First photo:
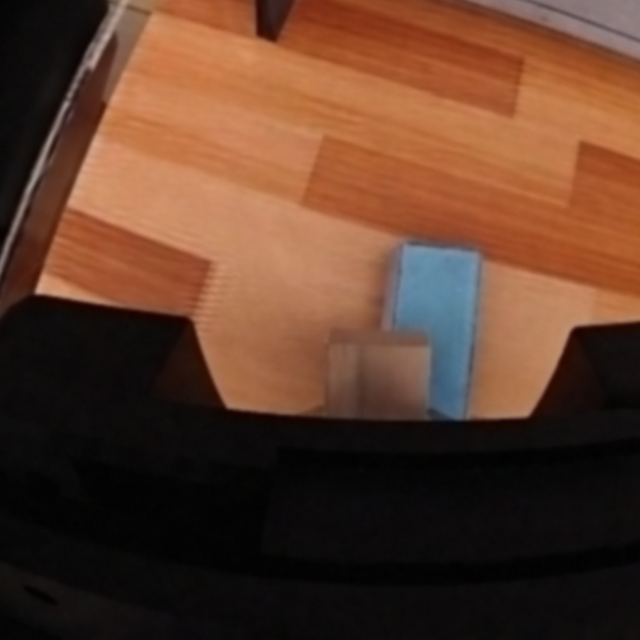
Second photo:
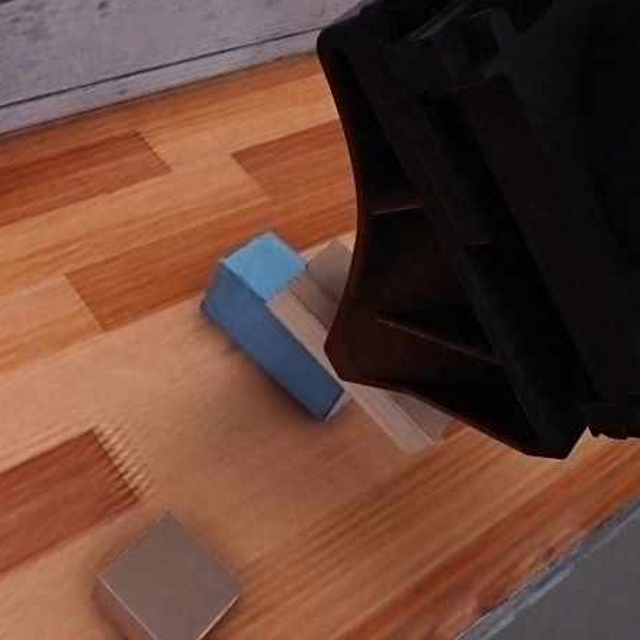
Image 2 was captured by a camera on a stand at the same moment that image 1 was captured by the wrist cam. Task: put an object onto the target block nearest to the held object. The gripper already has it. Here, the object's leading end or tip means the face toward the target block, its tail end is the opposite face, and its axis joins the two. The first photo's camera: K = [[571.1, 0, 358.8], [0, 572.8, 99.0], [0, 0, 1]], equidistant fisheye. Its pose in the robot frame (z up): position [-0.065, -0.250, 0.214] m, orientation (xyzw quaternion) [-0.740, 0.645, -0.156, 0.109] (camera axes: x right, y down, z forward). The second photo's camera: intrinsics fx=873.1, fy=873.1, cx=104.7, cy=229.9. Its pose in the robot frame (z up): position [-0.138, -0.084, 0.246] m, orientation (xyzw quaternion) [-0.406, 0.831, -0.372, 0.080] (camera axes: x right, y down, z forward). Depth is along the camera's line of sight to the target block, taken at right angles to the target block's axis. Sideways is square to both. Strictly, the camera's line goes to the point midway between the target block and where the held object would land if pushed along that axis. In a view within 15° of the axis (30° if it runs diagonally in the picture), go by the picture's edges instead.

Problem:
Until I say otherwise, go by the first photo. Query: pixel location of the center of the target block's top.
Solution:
(434, 334)

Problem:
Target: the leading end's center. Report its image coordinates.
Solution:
(375, 423)

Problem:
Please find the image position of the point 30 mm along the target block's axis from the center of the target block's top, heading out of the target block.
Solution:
(458, 338)

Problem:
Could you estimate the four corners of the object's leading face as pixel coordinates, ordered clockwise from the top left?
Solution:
(330, 327), (428, 330), (416, 505), (327, 502)

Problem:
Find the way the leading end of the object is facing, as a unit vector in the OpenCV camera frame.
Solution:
[0.05, 0.11, 0.99]

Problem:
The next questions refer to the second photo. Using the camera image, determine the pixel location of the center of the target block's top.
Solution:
(307, 297)

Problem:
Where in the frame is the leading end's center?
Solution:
(358, 351)

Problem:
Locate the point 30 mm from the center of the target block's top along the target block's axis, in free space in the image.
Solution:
(339, 237)

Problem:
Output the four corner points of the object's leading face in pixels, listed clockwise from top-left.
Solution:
(263, 304), (315, 255), (453, 397), (405, 455)

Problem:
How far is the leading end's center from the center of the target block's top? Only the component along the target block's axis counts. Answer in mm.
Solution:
15.0 mm

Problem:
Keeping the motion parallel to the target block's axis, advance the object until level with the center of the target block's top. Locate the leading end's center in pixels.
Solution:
(340, 379)

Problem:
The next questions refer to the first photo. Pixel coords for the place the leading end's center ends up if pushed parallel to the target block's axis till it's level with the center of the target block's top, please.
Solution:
(369, 414)

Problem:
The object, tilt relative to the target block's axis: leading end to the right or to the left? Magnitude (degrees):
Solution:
8° right

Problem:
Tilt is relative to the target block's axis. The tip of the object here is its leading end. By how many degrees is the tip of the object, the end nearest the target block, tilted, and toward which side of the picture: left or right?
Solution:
8° to the right

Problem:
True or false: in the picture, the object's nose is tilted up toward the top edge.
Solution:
True

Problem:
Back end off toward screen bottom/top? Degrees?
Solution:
Toward screen bottom, 15°

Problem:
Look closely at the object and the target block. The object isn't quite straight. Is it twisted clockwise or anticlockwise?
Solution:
anticlockwise

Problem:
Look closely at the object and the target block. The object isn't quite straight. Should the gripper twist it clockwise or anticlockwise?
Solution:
clockwise

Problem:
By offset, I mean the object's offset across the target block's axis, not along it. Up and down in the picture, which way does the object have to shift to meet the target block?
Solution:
Up

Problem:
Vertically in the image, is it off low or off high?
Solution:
Low

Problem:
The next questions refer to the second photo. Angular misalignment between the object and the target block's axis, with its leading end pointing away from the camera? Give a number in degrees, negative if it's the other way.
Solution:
10

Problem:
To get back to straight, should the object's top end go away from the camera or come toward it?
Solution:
Away
